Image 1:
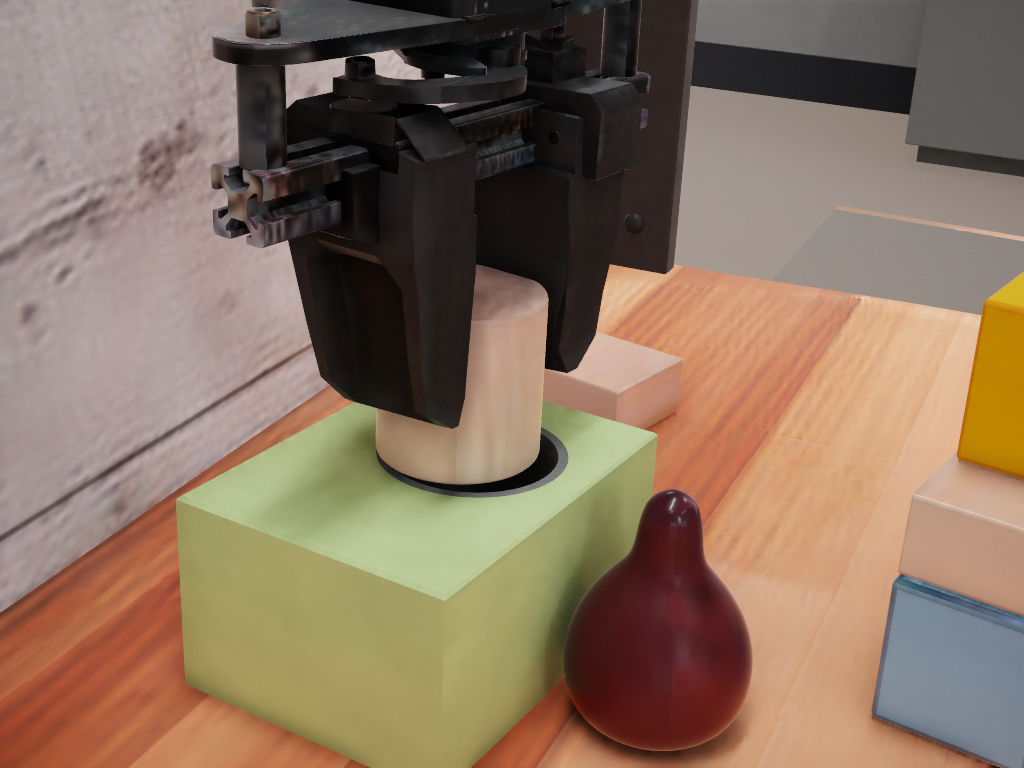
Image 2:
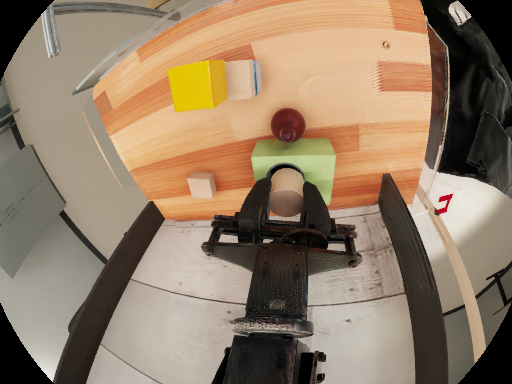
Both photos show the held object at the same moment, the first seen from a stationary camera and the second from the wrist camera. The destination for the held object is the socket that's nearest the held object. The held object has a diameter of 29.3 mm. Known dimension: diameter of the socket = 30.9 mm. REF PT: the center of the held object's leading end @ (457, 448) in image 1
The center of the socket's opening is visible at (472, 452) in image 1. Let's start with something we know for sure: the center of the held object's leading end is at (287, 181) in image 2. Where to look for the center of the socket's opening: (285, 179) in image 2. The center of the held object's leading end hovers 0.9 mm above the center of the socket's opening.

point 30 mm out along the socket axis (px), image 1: (478, 295)
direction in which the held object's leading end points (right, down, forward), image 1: [-0.05, 0.92, 0.40]
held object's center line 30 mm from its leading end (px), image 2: (285, 204)
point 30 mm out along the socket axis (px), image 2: (283, 201)
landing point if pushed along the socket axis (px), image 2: (287, 181)
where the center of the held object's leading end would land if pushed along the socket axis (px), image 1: (457, 452)

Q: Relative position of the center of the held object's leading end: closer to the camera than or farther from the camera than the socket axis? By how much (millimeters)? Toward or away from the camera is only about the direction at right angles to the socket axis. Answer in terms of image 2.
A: farther, 1.9 mm

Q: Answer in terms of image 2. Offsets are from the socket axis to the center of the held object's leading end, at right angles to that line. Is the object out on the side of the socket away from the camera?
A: Yes
